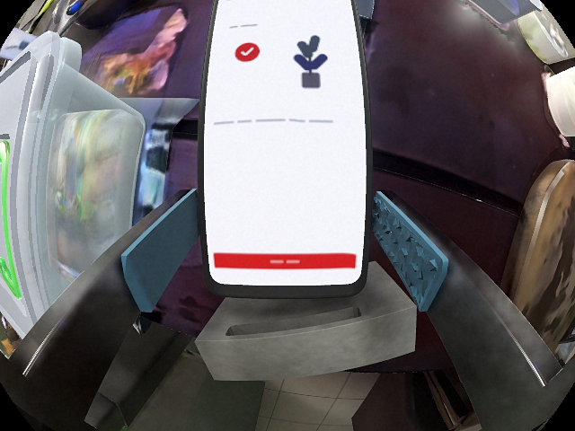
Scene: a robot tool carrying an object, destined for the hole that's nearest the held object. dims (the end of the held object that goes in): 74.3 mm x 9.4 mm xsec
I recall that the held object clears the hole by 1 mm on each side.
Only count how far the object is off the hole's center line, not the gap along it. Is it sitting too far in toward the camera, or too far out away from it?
Too far in toward the camera
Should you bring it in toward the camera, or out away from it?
Out away from it
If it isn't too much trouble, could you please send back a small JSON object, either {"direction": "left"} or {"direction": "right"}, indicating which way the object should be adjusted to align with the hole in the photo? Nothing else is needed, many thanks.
{"direction": "left"}
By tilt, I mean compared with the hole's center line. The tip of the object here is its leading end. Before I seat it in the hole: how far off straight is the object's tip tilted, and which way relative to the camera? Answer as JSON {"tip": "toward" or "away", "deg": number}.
{"tip": "away", "deg": 3.7}
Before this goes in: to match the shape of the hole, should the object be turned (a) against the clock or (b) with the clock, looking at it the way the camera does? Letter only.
b
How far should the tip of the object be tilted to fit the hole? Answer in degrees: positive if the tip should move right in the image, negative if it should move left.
+12.1°
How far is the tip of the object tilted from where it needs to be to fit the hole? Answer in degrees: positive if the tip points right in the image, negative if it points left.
-12.1°
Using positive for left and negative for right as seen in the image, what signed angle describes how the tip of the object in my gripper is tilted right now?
12.1°
